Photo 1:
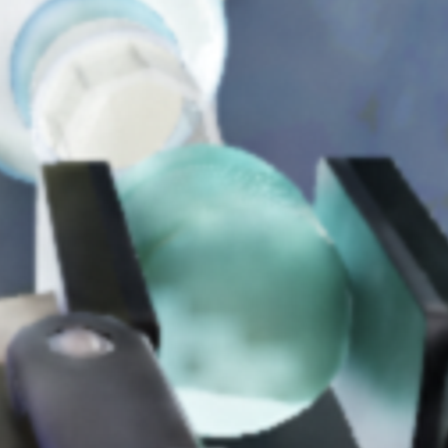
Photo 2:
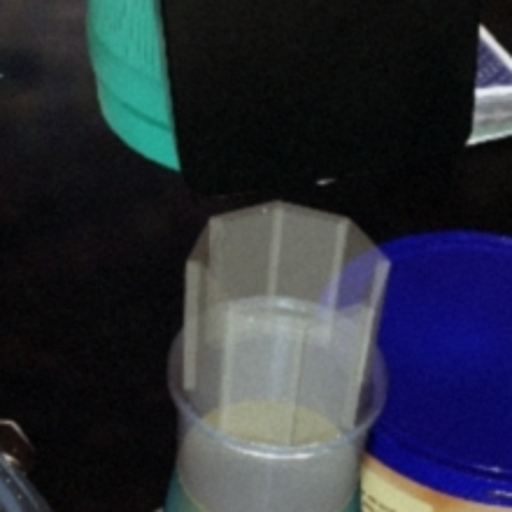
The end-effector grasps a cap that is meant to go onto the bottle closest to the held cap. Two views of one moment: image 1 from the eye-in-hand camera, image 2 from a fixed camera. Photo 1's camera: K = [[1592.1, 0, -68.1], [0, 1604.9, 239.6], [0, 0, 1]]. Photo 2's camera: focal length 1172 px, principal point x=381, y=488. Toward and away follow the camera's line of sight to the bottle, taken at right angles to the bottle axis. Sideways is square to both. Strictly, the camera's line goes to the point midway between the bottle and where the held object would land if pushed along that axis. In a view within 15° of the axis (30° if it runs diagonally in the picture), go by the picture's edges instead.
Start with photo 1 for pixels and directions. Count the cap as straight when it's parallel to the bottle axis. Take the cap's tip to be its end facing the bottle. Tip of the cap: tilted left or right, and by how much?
Right by 2°
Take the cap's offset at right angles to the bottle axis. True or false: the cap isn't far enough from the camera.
False
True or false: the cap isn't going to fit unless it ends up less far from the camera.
True
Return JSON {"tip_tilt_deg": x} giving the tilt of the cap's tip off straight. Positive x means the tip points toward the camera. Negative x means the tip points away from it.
{"tip_tilt_deg": 2}
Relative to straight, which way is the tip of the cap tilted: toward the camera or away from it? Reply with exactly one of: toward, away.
toward
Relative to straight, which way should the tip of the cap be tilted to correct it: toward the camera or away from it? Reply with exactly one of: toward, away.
away
